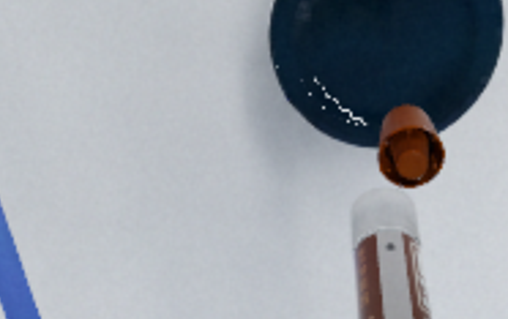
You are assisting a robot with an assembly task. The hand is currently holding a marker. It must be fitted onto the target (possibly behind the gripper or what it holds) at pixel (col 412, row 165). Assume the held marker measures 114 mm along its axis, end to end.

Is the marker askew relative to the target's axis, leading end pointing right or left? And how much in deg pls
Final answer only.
0°
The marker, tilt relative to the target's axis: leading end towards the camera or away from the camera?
Towards
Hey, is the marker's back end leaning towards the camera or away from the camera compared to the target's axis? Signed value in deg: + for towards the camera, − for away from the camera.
-13
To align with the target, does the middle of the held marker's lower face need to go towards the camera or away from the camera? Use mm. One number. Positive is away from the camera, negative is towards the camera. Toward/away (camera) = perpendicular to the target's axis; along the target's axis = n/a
-8.0
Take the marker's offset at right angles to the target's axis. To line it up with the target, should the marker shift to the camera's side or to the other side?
the camera's side
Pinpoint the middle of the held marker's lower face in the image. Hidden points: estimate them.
(382, 213)
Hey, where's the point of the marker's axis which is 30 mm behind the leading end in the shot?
(391, 292)
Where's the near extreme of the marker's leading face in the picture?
(378, 187)
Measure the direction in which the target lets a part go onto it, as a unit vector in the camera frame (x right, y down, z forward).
[0.07, -0.54, 0.84]
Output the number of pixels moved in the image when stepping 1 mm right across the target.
3.7
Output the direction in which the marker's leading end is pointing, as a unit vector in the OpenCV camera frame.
[0.02, -0.71, 0.70]
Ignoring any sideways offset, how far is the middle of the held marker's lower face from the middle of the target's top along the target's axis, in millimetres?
9.9 mm
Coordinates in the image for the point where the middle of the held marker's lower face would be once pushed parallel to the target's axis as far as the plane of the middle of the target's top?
(381, 197)
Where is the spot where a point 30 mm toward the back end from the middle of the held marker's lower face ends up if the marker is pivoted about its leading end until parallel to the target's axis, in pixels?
(387, 270)
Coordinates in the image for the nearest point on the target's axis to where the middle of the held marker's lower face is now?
(415, 181)
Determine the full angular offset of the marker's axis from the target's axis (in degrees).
13°
